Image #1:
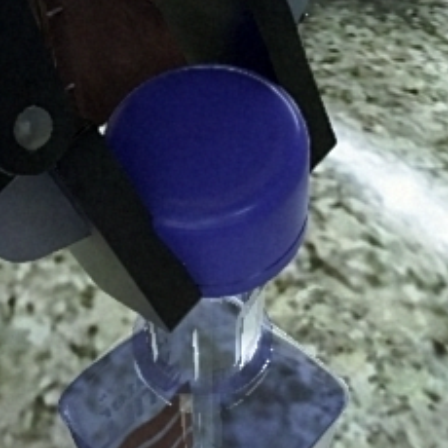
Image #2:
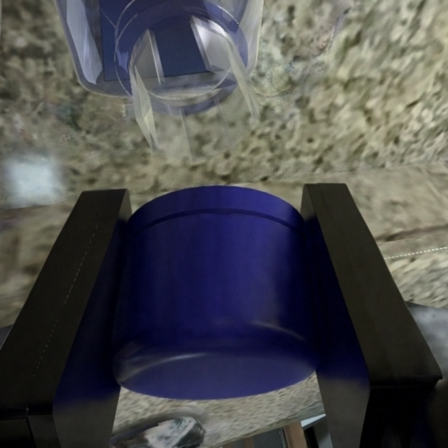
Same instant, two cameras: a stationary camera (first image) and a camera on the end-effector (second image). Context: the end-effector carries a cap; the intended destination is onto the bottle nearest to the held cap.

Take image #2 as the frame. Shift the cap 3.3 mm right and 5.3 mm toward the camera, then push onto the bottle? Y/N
No. Tilt the cap's tail end 12.5° right, pivoting on its leading end. Then make that move, and push it straight on.
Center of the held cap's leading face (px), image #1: [215, 212]
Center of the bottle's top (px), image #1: [201, 278]
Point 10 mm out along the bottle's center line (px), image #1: [200, 246]
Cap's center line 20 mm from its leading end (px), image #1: [202, 143]
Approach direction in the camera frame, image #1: [-0.03, 0.55, 0.83]
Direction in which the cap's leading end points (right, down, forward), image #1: [0.06, 0.38, 0.92]
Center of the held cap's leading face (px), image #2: [217, 239]
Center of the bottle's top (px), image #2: [201, 118]
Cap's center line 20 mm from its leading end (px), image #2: [217, 361]
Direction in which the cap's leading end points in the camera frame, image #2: [-0.07, -0.76, 0.65]
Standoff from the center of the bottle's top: 26.0 mm
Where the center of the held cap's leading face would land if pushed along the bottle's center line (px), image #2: [191, 140]
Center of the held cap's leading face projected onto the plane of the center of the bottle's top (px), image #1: [214, 301]
